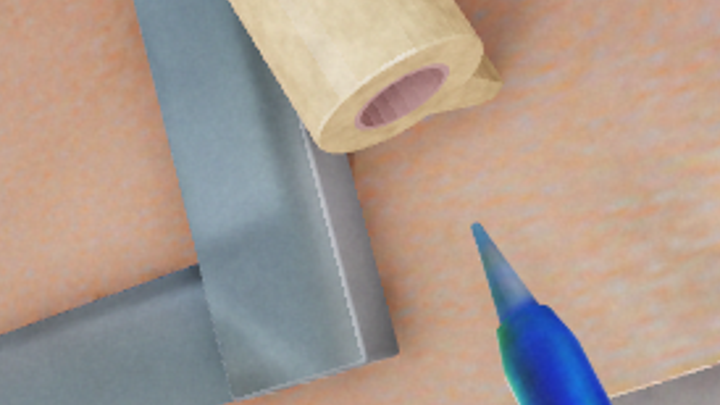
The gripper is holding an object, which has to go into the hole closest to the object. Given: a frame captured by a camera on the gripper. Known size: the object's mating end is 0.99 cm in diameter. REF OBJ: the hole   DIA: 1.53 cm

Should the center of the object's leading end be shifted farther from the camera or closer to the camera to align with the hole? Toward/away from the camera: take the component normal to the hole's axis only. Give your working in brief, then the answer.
Leading end at [475, 225], hole at [402, 97]
Gap along the axis ≈ 26.2 mm
Pushed straight in, it lands at [386, 85]
Its miss has a component of 18.1 px closer to the camera
Scale that way ≈ 2.1 px/mm
Offset = 18.1 / 2.1 = 8.6 mm
Final answer: Farther
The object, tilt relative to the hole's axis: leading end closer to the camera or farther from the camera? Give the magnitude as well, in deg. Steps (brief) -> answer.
If it were straight, the object would be seen about 77° from end-on
It's seen about 57° from end-on
Its tail end leans 77 - 57 = 20° closer to the camera, so its leading end points farther from the camera
Final answer: Farther, 20 deg
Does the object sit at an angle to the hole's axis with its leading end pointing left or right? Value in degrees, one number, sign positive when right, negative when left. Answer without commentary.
5
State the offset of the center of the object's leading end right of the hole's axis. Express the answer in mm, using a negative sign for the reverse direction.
-1.1
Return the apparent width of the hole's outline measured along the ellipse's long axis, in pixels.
96 px
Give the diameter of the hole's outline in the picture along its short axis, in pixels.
31 px
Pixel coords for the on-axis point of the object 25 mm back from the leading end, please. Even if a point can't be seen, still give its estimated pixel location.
[543, 361]
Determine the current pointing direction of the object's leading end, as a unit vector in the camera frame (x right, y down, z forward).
[-0.37, -0.71, 0.60]
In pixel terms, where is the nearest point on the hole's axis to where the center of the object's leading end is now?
[488, 232]
